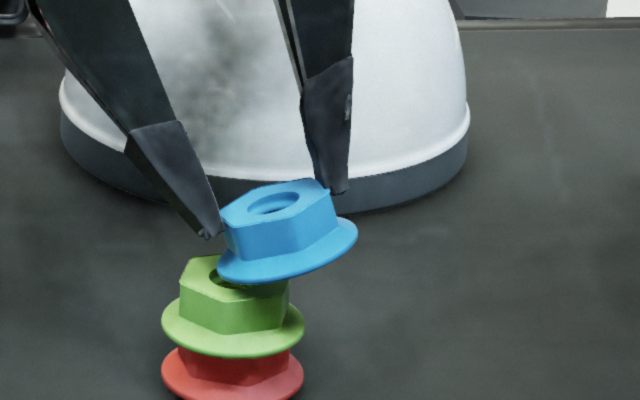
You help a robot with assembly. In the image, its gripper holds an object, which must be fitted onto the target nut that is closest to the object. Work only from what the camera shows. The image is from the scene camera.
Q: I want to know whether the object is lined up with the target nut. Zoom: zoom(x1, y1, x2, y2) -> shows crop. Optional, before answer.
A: zoom(130, 10, 480, 360)
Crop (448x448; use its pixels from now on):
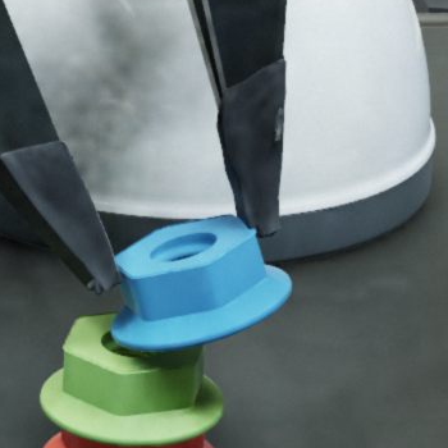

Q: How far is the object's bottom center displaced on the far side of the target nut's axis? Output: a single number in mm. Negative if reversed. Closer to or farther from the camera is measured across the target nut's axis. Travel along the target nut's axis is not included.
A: -0.1

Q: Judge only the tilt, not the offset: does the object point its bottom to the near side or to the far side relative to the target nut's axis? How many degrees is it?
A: Near side, 4°

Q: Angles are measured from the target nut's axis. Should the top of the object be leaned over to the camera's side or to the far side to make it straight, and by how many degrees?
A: To the camera's side, 4 degrees.

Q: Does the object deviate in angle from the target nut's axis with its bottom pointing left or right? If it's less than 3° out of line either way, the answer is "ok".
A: Right

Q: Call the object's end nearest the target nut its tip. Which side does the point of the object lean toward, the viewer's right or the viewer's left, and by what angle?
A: The viewer's right, 19°

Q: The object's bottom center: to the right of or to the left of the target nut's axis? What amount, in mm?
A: Right, 12.0 mm

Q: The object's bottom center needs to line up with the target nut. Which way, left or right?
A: Left
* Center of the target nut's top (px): (135, 340)
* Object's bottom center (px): (202, 311)
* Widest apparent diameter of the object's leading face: 187 px
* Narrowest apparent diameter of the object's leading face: 64 px
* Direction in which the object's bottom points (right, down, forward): [0.26, 0.91, 0.32]
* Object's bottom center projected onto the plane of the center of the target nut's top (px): (200, 344)
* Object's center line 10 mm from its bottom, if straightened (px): (205, 261)
